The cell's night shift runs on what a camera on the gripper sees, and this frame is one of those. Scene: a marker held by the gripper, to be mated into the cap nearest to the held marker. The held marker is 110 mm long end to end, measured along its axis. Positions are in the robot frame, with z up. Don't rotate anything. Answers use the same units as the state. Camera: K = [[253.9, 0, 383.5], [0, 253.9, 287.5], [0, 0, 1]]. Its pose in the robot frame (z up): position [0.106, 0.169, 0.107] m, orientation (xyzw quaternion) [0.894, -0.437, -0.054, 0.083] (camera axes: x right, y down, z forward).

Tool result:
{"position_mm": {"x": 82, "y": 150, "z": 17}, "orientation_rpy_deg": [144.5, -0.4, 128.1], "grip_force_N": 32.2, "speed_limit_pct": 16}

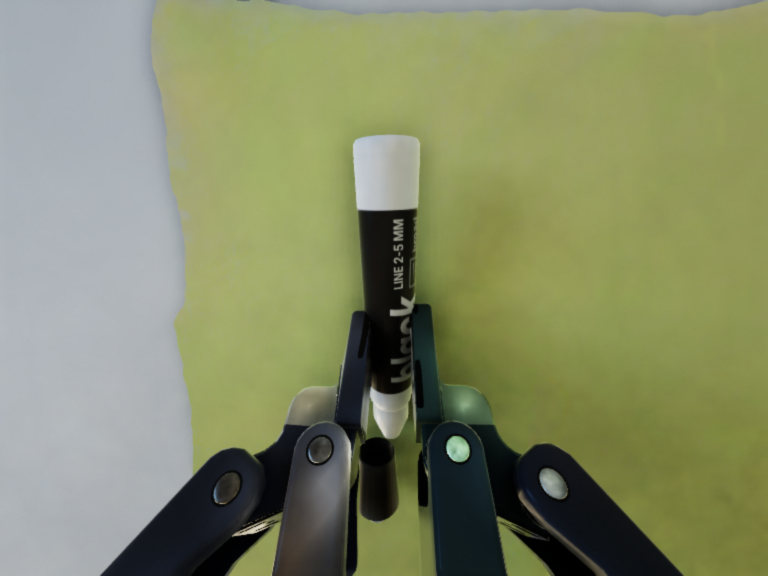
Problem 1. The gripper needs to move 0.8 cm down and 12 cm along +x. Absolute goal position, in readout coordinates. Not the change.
{"x": 202, "y": 150, "z": 9}
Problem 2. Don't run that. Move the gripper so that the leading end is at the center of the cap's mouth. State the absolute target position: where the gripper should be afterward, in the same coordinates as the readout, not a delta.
{"x": 74, "y": 152, "z": 23}
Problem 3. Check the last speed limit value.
16%
